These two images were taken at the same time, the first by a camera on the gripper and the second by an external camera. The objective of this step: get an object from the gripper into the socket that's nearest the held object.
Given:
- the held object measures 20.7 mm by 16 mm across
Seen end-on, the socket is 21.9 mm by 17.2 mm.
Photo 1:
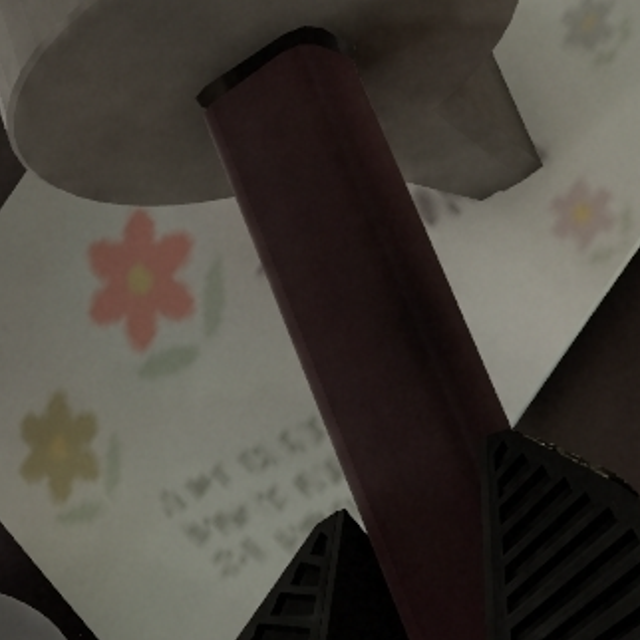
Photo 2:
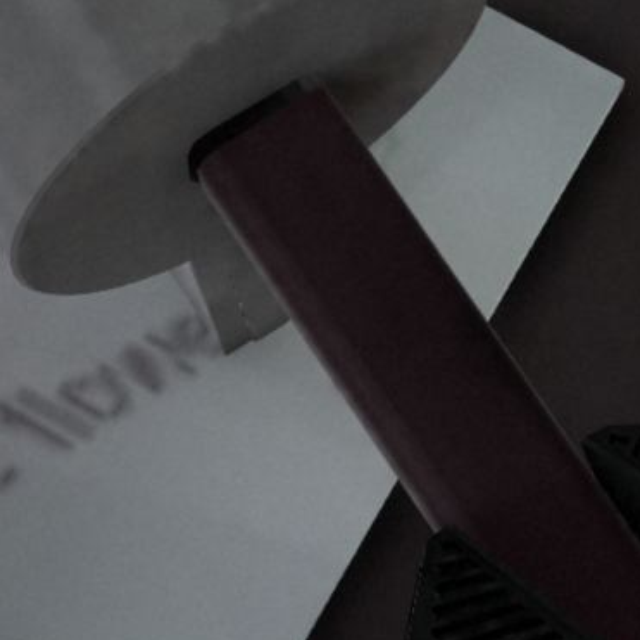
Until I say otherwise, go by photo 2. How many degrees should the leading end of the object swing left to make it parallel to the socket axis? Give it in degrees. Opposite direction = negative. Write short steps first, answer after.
Leading end at (264, 139)
50 mm back along its center line: (469, 439)
If it were straight, that would be at (468, 437)
The difference has a component of 0.1 px right
At about 7.58 px/mm, that's 0.1 / 7.58 = 0.0 mm
Its back end leans asin(0.0 / 50) = 0° that way
Answer: 0
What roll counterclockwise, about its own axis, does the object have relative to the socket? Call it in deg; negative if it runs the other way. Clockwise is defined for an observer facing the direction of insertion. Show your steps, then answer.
Across its leading end, its midline runs from (199, 180) to (328, 99)
Matched to the socket, that would run from (199, 178) to (328, 101)
So it's rolled about 5° counterclockwise
Answer: 5
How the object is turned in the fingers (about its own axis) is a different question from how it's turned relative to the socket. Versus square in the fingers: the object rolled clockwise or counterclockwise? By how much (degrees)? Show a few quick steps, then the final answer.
Across its leading end, its midline runs from (199, 180) to (328, 99)
Square in the fingers, that would run from (199, 176) to (328, 102)
So it's rolled about 8° counterclockwise
Answer: Counterclockwise, 8°
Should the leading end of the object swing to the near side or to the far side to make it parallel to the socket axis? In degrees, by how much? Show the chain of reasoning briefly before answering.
If it were straight, the object would be seen about 71° from end-on
It's seen about 73° from end-on
Its back end leans 73 - 71 = 2° to the far side, so its leading end points to the near side
Answer: Far side, 2°
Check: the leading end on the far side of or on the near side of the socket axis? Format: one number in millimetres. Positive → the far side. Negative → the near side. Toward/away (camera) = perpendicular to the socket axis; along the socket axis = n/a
-0.6
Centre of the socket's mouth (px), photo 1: (277, 76)
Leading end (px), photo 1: (279, 89)
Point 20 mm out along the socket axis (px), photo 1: (325, 195)
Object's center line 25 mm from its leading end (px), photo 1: (342, 241)
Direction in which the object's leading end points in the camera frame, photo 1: [-0.38, -0.89, 0.25]
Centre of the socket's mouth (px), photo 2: (257, 126)
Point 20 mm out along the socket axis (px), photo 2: (337, 243)
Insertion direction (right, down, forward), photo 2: [-0.56, -0.79, 0.24]
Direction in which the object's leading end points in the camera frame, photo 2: [-0.56, -0.80, 0.21]
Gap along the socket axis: 2.3 mm
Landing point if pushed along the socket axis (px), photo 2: (255, 126)
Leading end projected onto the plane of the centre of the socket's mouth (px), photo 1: (274, 76)
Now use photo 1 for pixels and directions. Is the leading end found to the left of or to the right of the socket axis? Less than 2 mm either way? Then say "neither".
neither
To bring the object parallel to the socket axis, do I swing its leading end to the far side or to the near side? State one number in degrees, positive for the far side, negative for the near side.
1
